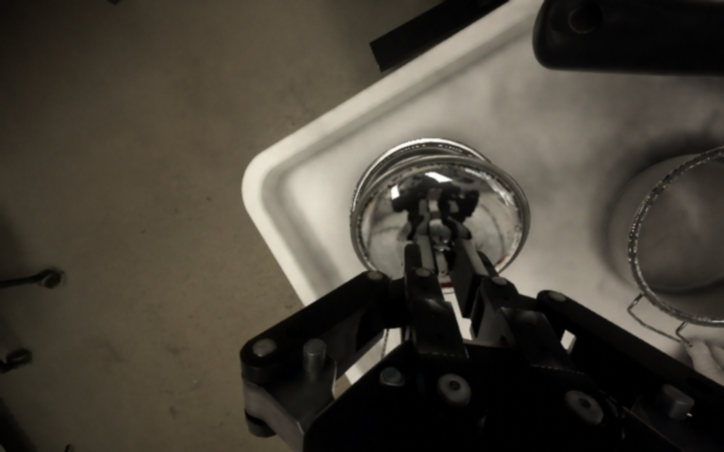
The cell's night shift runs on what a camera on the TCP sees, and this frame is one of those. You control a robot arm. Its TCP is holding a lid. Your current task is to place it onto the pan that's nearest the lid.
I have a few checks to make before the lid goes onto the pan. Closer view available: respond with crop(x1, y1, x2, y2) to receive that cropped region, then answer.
crop(310, 100, 590, 380)
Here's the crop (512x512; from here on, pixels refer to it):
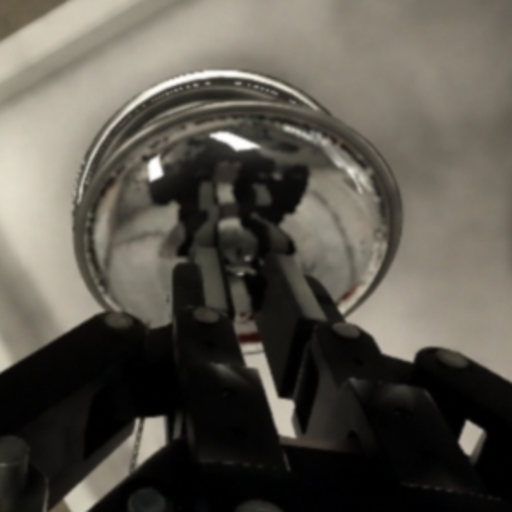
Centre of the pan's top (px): [215, 219]
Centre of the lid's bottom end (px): [230, 244]
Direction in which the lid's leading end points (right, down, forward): [0.08, -0.59, 0.80]
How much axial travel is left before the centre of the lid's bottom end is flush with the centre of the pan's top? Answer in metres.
Unclear when looking along the axis: about 0.008 to 0.030 m. A side view would settle it.
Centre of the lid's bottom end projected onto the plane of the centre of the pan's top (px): [225, 229]
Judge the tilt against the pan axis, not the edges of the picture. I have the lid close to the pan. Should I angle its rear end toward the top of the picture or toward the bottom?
Top
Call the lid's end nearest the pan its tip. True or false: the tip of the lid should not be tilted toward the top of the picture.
True
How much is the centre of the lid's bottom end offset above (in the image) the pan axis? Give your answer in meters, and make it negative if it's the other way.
-0.003
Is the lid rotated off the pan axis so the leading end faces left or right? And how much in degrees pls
Left, 3°
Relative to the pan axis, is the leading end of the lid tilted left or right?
Left
